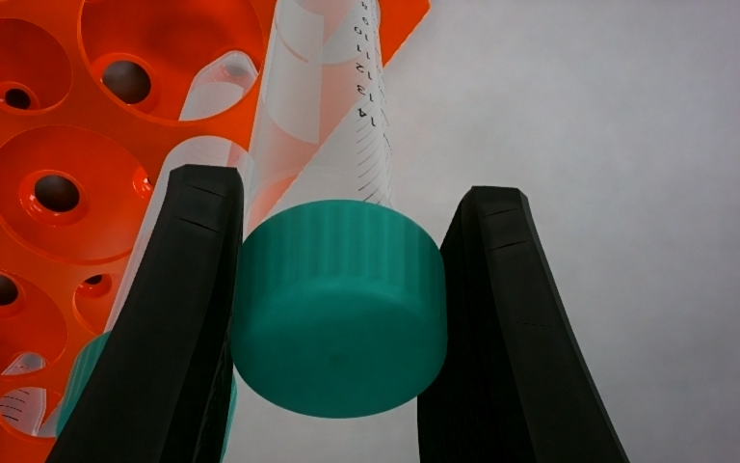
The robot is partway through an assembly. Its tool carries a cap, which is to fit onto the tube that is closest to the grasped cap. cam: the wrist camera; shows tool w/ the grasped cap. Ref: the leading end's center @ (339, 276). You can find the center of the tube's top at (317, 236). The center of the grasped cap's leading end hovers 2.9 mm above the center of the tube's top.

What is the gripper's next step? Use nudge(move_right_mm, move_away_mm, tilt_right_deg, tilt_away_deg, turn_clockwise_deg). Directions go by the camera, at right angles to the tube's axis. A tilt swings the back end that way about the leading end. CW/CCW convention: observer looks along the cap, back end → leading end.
nudge(-2.3, -2.9, 0, -8, 0)
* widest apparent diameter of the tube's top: 164 px
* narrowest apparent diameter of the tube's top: 135 px
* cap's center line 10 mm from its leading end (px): (339, 354)
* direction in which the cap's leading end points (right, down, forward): [-0.02, -0.68, 0.73]
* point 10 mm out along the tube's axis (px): (315, 298)
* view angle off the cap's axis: 45.8°
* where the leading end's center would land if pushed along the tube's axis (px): (339, 259)
